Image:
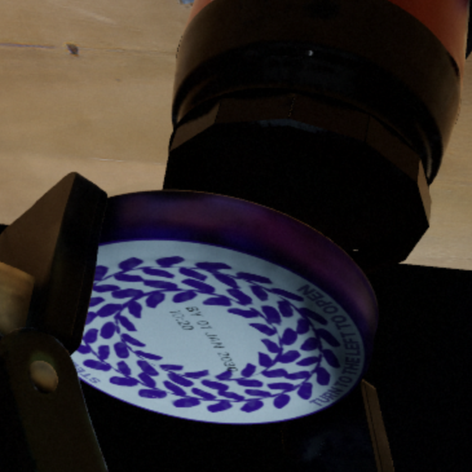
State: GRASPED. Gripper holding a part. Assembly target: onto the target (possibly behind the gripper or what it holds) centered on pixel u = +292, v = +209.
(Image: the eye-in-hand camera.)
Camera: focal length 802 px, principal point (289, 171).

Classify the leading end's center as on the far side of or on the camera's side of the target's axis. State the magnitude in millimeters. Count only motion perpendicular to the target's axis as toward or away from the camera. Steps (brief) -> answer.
Leading end at (206, 303), target at (292, 209)
Gap along the axis ≈ 30.3 mm
Pushed straight on, it lands at (239, 181)
Its miss has a component of 15.3 px towards the camera
Scale that way ≈ 2.59 px/mm
Offset = 15.3 / 2.59 = 5.9 mm
Final answer: 5.9 mm to the camera's side
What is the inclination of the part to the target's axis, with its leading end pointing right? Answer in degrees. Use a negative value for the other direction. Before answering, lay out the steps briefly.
Leading end at (206, 303)
10 mm back along its center line: (196, 348)
If it were straight, that would be at (193, 350)
The difference has a component of 2.6 px right
At about 5.35 px/mm, that's 2.6 / 5.35 = 0.5 mm
Its back end leans asin(0.5 / 10) = 3° that way, so its leading end points left
Final answer: -3
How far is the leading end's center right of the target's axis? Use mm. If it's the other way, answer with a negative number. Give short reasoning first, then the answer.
Leading end at (206, 303), target at (292, 209)
Gap along the axis ≈ 30.3 mm
Pushed straight on, it lands at (239, 181)
Its miss has a component of 57.6 px left
Scale that way ≈ 4.53 px/mm
Offset = 57.6 / 4.53 = 12.7 mm
Final answer: -12.7
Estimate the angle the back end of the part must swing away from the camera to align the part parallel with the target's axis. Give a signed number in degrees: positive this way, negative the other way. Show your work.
If it were straight, the part would be seen about 64° from end-on
It's seen about 57° from end-on
Its back end leans 64 - 57 = 7° towards the camera, so its leading end points away from the camera
Final answer: +7
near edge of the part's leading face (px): (225, 193)
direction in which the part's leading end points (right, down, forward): [0.11, -0.72, 0.68]
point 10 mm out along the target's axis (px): (284, 246)
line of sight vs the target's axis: 56°
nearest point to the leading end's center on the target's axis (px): (265, 331)
